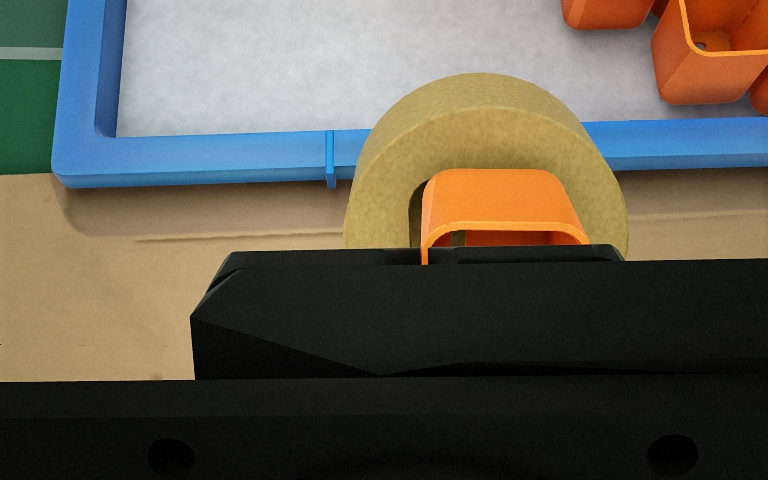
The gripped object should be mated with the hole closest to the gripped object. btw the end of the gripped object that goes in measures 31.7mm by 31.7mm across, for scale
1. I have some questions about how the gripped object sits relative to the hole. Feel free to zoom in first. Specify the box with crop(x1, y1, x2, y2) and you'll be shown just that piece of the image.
crop(360, 40, 730, 410)
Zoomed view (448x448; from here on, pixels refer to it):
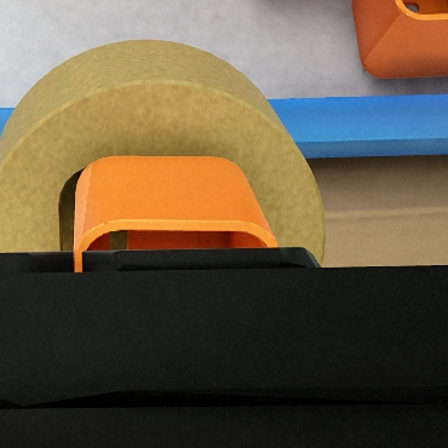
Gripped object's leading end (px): (159, 233)
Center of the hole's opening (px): (150, 249)
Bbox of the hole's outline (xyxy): [56, 160, 245, 332]
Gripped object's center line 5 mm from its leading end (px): (161, 243)
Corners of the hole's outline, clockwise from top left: (56, 166), (245, 160), (239, 328), (63, 332)
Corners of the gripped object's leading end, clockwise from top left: (76, 153), (248, 154), (237, 309), (75, 307)
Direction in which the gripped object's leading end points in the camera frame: [0.05, -0.38, 0.93]
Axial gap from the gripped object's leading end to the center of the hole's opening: 4 mm
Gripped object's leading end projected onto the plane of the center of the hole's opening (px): (157, 225)
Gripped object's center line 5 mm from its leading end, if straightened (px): (161, 243)
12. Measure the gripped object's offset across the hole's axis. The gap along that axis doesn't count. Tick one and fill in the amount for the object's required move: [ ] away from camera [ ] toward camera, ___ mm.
Away from camera, 5 mm
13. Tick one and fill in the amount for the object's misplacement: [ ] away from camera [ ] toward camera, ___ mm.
Toward camera, 5 mm
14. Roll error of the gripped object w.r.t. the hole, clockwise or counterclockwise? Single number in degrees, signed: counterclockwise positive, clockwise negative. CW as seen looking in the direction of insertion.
-2
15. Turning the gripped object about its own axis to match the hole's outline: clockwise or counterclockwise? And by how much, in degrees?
2° counterclockwise
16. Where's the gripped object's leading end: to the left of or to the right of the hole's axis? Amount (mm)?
2 mm right
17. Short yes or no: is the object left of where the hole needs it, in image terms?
No
